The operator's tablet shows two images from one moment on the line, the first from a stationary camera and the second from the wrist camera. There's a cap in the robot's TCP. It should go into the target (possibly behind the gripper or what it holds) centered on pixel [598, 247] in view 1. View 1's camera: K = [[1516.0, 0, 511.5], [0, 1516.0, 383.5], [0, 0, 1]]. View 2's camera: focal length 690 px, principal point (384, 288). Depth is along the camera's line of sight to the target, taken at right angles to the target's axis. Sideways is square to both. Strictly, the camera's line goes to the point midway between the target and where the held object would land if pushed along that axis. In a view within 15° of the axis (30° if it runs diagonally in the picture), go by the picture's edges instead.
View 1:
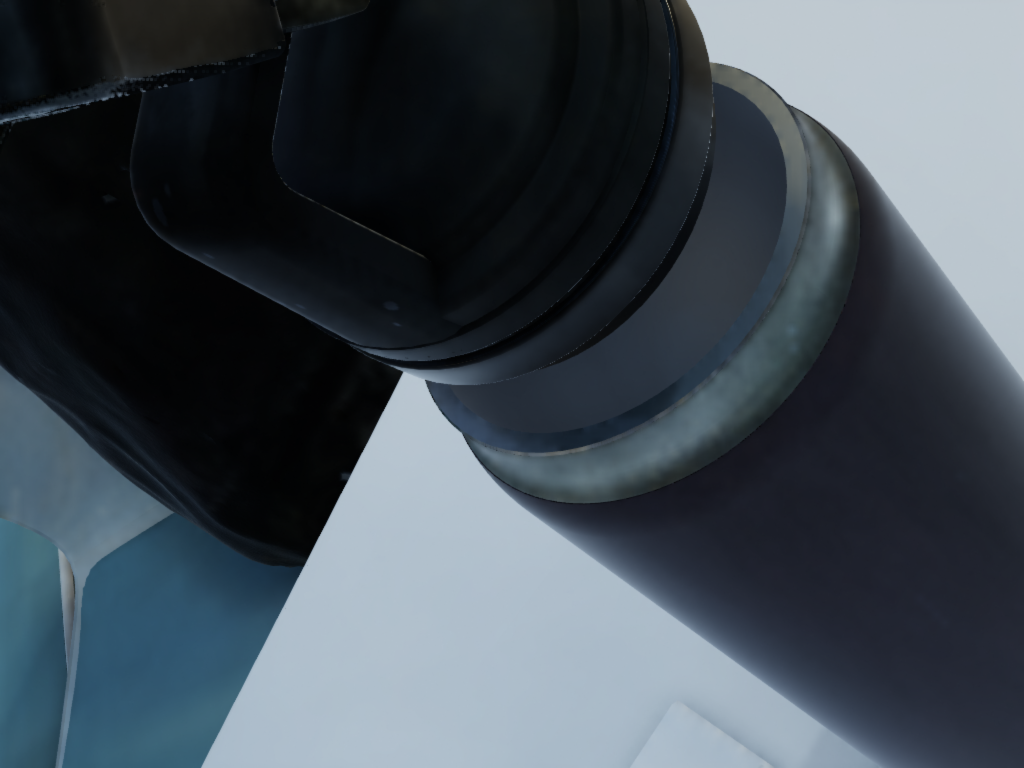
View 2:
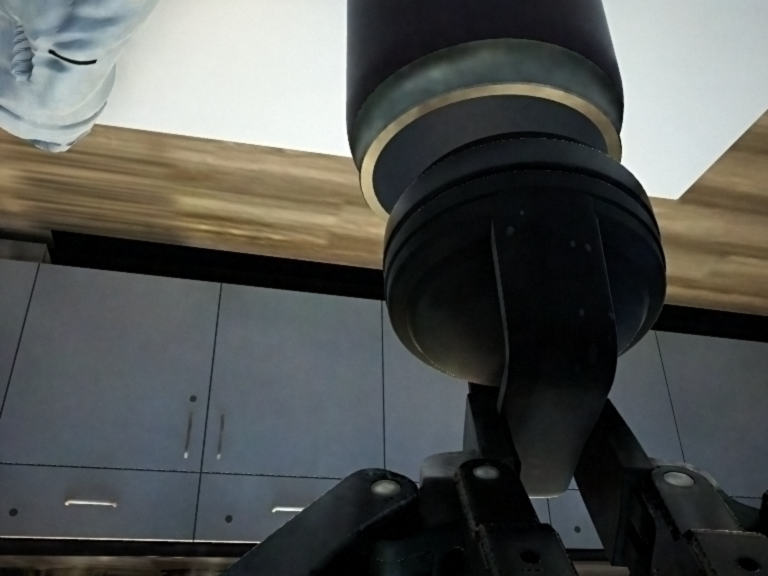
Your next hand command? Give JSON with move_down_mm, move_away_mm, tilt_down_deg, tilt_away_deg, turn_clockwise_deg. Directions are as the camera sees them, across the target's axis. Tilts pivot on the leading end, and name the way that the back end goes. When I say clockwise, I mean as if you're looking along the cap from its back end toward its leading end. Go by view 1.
{"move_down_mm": 0.6, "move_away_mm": -9.8, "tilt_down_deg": -8, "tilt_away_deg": 11, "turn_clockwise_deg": 0}

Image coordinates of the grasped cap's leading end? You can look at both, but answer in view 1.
(531, 175)

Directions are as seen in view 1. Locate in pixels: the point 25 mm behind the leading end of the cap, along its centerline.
(440, 117)

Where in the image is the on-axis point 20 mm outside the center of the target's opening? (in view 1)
(532, 181)

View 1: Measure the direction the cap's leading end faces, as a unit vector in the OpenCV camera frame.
[0.57, 0.26, 0.78]

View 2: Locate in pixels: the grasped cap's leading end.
(512, 227)

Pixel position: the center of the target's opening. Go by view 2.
(488, 178)

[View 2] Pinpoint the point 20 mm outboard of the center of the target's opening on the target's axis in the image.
(494, 233)

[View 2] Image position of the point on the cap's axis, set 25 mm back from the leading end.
(520, 289)

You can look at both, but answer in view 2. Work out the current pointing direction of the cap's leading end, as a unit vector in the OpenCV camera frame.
[0.04, -0.75, 0.66]

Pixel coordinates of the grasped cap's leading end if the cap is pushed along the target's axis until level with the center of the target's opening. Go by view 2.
(508, 191)

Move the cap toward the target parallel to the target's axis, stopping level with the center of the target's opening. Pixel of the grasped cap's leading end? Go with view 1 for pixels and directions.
(574, 218)
